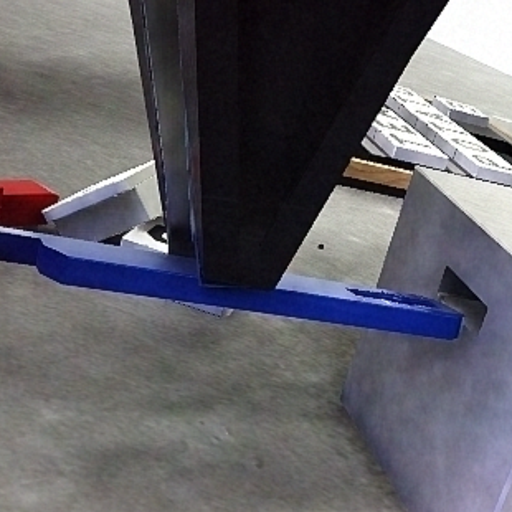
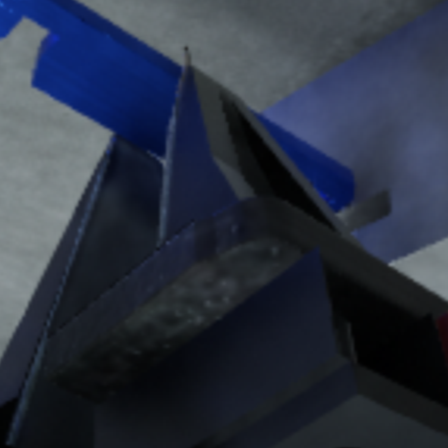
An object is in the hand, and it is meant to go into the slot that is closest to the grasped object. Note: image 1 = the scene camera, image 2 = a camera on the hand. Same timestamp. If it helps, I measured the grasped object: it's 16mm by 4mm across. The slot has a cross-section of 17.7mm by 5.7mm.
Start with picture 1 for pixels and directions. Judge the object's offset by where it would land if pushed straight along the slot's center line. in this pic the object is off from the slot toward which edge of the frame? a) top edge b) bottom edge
b
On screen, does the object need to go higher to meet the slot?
Yes
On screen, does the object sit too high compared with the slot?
No
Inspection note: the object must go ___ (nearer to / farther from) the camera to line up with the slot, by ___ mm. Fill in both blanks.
Farther from, 2 mm
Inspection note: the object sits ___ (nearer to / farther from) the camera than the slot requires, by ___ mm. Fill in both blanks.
Nearer to, 2 mm
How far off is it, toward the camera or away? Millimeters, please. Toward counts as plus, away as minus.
+2 mm
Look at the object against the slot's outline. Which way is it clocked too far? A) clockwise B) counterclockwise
B
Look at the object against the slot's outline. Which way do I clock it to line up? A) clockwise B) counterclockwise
A
